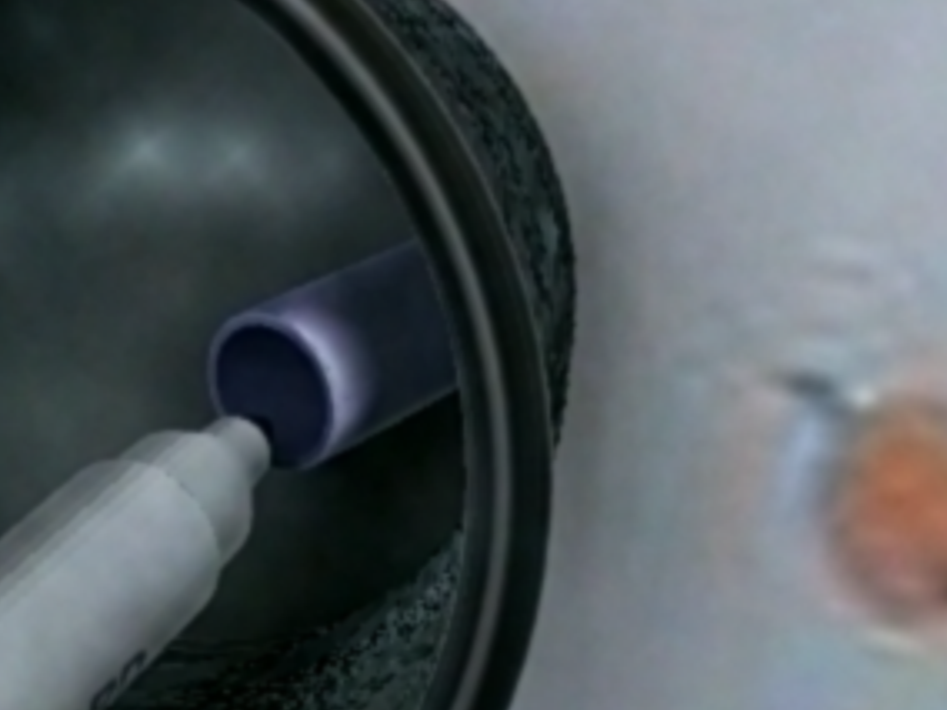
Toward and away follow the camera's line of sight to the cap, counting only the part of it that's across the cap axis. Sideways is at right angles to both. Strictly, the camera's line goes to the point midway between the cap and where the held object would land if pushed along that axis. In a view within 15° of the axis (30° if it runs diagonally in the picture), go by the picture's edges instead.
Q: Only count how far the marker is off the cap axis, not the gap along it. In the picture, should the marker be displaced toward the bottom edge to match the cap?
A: No
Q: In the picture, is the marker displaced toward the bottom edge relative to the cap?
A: Yes
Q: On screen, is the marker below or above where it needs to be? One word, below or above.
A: below
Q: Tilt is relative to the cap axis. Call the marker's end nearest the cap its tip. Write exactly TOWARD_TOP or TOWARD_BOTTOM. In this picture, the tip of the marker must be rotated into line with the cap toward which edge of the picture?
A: TOWARD_BOTTOM
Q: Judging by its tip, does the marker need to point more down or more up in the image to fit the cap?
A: down
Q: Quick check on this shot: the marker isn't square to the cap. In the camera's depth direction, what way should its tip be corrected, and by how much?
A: Toward the camera, 13°
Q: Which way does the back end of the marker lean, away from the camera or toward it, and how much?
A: Toward the camera, 13 degrees.
